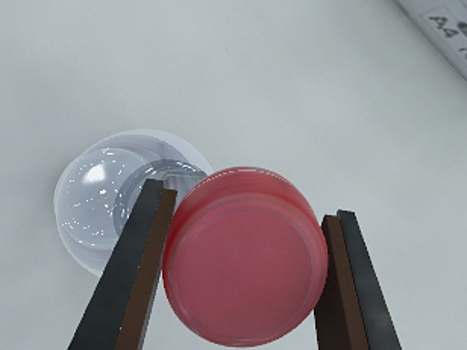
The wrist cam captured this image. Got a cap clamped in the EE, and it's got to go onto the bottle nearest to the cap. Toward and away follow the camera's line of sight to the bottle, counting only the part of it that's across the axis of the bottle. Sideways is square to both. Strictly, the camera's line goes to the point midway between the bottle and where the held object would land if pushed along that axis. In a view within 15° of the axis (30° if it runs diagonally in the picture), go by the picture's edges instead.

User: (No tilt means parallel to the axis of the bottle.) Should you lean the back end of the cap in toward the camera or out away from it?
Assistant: away

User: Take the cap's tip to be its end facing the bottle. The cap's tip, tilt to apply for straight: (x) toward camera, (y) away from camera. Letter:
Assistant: x

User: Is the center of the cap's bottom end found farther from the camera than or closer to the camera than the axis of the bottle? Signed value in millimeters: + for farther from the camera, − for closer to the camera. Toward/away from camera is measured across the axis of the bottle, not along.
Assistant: 3.6

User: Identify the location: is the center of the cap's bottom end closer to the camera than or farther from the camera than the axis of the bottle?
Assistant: farther

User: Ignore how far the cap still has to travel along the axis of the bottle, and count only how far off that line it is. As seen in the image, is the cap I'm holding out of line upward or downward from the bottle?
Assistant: downward

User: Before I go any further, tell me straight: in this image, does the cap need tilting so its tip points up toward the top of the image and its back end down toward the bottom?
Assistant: No

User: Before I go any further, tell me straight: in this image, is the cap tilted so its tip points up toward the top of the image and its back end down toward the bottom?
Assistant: Yes
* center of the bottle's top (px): (184, 214)
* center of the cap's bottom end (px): (243, 235)
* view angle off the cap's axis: 22°
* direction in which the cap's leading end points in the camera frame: [-0.14, -0.08, 0.99]

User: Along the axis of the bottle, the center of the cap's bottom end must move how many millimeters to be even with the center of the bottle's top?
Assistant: Unclear when looking along the axis: about 37 to 53 mm. A side view would help.
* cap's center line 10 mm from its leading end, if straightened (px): (260, 240)
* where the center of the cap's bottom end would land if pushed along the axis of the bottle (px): (194, 222)
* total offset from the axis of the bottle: 3.9 mm
